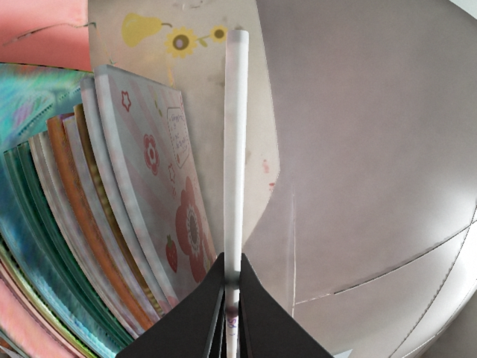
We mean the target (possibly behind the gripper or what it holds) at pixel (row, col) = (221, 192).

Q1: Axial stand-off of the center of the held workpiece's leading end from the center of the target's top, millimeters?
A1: 30.7 mm
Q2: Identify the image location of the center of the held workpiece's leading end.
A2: (230, 220)
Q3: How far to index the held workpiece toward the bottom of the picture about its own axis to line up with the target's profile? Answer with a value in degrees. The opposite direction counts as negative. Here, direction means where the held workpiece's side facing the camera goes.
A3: -2
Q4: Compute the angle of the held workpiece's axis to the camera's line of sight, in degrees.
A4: 89°
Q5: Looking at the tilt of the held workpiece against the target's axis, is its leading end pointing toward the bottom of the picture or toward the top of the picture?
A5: Up
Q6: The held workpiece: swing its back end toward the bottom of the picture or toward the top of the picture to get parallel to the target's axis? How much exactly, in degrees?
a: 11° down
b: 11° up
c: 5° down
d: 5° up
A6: b
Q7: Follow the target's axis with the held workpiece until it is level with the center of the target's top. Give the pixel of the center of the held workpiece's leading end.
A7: (191, 226)
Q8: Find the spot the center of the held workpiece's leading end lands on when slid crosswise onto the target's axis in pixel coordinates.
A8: (230, 216)
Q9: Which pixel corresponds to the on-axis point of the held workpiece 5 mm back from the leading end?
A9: (237, 220)
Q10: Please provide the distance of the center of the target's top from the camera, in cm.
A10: 17.4 cm
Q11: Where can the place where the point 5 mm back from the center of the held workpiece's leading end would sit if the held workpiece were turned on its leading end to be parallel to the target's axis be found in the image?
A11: (237, 219)
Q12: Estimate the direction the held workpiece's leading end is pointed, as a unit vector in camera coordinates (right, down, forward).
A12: [-1.00, -0.03, -0.01]
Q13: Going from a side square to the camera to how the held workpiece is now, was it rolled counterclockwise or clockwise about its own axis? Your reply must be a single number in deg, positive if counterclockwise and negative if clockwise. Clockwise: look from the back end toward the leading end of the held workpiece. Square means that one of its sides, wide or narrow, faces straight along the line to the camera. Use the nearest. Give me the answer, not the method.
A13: 32
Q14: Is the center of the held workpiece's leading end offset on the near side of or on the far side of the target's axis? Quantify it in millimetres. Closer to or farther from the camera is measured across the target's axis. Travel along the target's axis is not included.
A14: Unclear from this view: somewhere between 12.0 mm to the near side and 4.0 mm to the far side. A closer look or another angle would help.
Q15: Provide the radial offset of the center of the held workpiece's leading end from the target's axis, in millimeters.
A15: 6.0 mm
